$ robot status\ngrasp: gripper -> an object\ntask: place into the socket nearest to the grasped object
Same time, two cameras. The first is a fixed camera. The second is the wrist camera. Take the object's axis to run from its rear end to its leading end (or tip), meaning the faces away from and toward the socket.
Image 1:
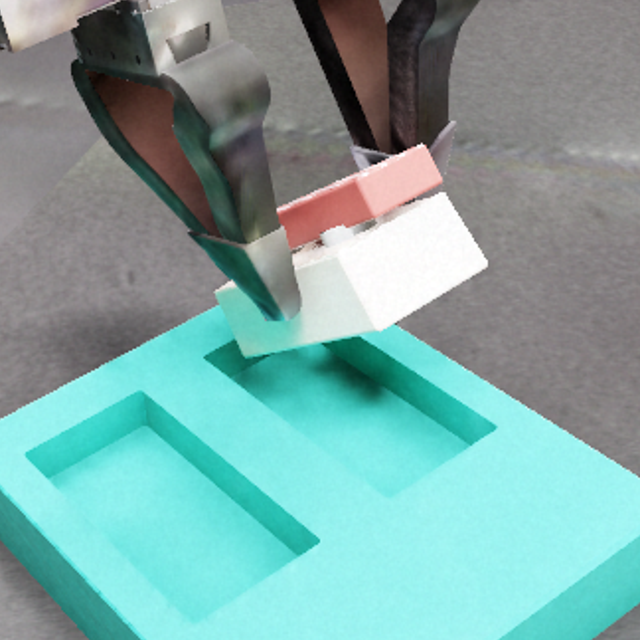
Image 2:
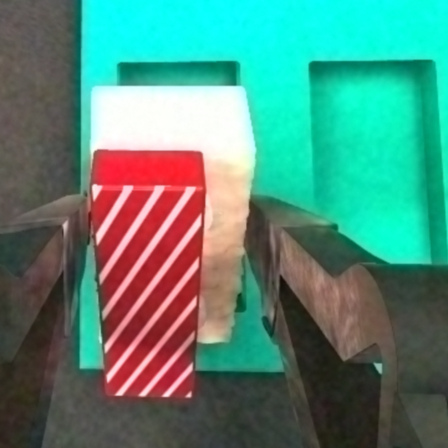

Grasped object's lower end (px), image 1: x=360, y=319
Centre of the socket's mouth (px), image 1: x=342, y=390
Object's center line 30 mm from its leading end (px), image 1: x=306, y=213
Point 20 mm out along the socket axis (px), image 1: x=339, y=329
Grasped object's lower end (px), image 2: x=165, y=187
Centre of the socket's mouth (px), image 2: x=179, y=183
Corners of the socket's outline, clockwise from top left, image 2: x=116, y=61, x=240, y=61, x=246, y=313, x=117, y=311
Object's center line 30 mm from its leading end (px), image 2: x=167, y=293
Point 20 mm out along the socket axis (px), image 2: x=181, y=198
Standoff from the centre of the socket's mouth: 22.9 mm
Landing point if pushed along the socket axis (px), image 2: x=166, y=172
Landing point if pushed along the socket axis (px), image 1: x=362, y=389
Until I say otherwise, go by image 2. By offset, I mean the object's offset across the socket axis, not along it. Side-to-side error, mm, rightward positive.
-4.1 mm
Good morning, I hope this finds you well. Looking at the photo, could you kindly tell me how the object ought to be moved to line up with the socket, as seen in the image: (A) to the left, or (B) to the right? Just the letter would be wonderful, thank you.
B
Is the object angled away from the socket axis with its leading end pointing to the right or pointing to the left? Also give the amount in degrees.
Left, 1°
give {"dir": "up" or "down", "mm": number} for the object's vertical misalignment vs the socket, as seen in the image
{"dir": "up", "mm": 3.2}
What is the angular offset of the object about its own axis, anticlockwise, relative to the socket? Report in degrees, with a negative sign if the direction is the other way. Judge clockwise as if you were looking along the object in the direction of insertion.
-2
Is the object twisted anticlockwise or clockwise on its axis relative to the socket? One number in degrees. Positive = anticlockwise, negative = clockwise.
-2
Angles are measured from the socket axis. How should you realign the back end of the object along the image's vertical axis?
Tilt it up
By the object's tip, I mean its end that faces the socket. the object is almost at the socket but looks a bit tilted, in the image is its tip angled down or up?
its tip is angled up.
